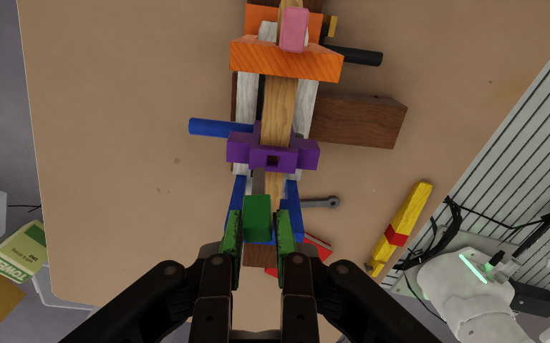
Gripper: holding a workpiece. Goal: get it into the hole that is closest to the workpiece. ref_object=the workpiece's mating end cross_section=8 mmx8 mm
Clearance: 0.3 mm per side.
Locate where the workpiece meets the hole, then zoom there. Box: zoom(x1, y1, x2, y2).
zoom(200, 110, 300, 210)
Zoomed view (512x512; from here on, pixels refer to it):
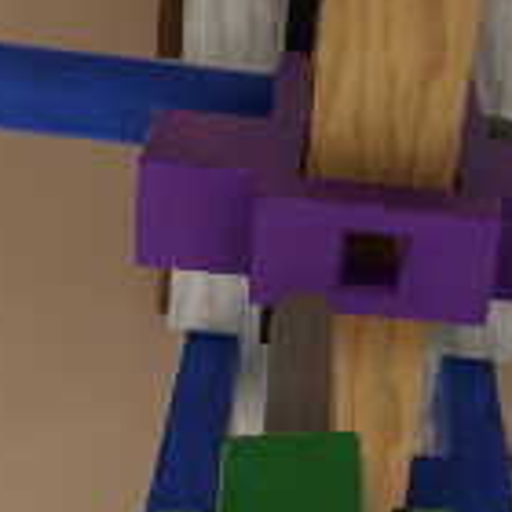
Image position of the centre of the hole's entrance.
x=373, y=263
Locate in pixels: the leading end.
x=306, y=305
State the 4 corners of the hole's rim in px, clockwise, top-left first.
x=345, y=231, x=409, y=237, x=401, y=294, x=338, y=288
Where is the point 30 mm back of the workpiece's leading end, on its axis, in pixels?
x=298, y=482
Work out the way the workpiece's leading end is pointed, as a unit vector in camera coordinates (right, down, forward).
[-0.01, -0.70, 0.72]
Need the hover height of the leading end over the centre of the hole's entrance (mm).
18.8 mm
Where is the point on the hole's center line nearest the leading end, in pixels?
x=374, y=326
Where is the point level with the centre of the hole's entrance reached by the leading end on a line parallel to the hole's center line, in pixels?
x=311, y=244
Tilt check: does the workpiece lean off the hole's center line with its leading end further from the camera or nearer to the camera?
Nearer
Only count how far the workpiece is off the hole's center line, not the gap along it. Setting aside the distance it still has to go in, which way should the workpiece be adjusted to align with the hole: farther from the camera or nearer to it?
Farther
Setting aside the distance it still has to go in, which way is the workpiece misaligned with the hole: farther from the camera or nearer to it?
Nearer
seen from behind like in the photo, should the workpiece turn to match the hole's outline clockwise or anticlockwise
clockwise
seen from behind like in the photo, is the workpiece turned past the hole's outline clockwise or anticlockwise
anticlockwise
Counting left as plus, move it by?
-9.2 mm
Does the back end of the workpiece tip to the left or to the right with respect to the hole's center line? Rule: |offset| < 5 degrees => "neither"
neither
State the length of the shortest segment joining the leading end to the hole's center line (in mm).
9.6 mm
